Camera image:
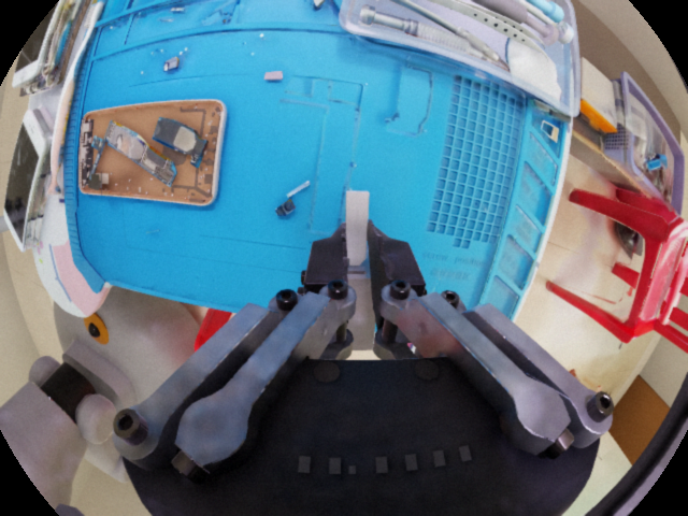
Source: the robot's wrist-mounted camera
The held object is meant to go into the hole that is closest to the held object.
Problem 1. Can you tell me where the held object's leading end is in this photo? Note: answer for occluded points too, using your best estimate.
(355, 264)
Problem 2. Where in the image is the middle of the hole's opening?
(354, 272)
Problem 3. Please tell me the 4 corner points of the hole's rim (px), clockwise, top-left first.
(342, 270), (365, 271), (366, 274), (342, 274)
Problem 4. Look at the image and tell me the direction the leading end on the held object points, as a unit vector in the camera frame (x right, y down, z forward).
[-0.02, 0.93, 0.36]
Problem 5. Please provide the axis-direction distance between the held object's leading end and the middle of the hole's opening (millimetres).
1.4
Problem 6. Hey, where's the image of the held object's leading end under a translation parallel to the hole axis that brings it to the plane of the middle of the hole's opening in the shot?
(354, 267)
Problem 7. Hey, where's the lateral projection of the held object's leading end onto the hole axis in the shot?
(354, 269)
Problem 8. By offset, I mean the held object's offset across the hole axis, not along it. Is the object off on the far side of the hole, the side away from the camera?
Yes
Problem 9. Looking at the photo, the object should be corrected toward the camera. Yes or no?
Yes
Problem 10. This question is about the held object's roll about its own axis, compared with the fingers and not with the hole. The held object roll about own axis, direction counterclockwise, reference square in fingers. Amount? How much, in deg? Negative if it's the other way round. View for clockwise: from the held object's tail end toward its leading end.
1
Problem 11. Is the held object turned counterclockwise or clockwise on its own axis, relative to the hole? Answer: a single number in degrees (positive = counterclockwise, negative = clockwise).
-1
